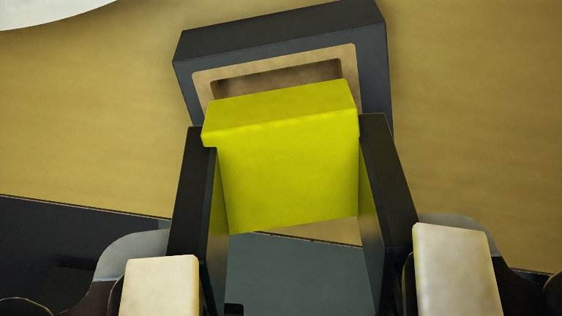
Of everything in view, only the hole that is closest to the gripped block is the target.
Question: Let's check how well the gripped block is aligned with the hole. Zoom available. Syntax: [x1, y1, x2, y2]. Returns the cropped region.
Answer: [180, 0, 410, 230]
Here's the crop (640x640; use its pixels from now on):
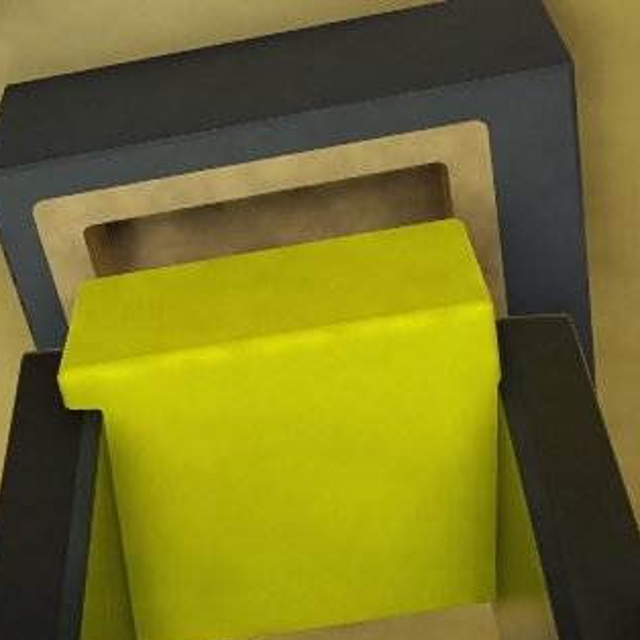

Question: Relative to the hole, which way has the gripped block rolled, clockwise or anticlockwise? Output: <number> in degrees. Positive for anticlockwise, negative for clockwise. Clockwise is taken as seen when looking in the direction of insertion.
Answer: -1

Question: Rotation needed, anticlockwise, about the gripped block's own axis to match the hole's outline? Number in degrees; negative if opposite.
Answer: 1

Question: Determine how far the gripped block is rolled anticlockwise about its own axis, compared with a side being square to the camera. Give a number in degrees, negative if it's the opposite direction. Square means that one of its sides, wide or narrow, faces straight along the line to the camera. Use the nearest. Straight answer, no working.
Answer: 6

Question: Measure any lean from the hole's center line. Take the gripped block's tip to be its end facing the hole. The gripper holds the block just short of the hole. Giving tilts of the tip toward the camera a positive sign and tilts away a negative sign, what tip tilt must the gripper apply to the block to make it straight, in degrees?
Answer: +6°

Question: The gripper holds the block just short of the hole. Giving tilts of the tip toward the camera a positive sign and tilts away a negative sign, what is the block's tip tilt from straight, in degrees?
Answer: -6°

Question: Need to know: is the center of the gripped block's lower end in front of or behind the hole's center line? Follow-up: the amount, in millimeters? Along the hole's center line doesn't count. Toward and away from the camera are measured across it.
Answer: 0.5 mm in front

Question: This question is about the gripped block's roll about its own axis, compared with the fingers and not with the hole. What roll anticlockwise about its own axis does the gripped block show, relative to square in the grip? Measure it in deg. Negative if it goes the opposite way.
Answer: 6
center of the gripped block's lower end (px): (294, 386)
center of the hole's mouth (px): (289, 324)
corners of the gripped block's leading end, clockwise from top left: (77, 278), (461, 213), (493, 486), (146, 540)
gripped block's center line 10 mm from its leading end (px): (298, 445)
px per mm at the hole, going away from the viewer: 9.4
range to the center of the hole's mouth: 13.2 cm
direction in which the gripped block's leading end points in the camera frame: [-0.02, -0.50, 0.87]
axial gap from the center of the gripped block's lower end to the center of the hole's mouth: 11.2 mm
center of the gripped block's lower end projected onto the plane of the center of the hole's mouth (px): (290, 319)
